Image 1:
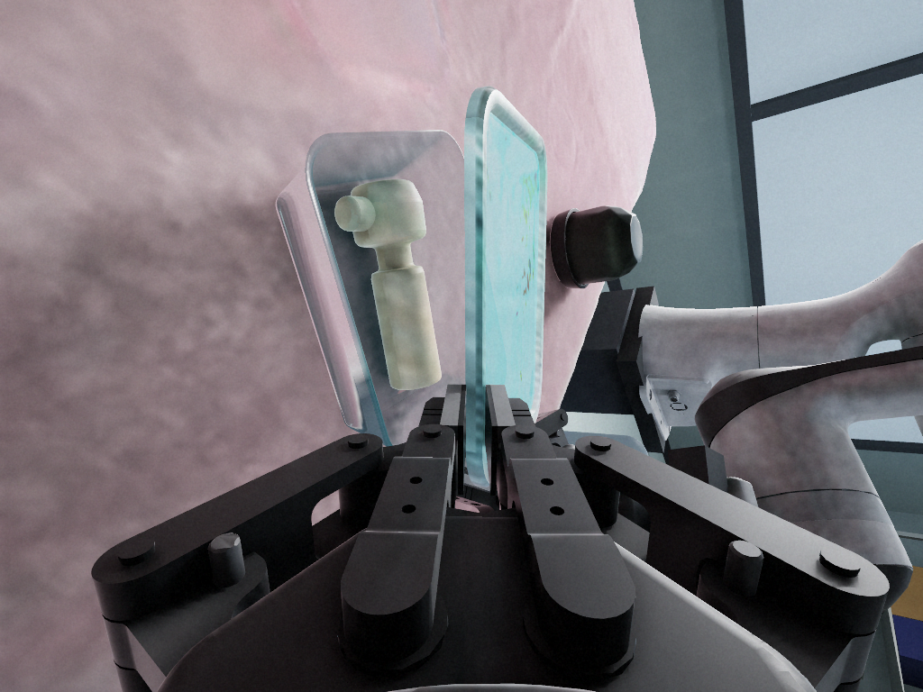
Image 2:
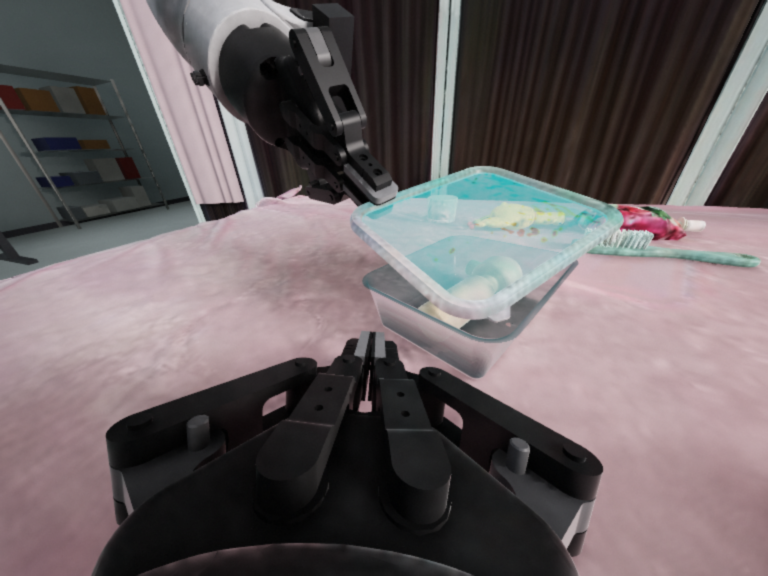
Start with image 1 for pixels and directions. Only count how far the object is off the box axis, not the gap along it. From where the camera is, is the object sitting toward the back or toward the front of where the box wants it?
back

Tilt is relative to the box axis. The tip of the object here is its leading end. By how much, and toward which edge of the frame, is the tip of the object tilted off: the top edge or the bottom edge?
8° toward the top edge

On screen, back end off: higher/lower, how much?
Lower, 8°

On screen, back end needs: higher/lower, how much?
Higher, 8°

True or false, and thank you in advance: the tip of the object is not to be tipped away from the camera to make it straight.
False

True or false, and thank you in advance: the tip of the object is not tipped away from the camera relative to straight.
True

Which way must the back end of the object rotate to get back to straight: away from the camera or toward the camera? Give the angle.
Toward the camera, 14°

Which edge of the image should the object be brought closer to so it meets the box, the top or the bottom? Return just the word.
top

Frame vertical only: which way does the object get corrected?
Toward the top

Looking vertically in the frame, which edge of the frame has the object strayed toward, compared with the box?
The bottom edge
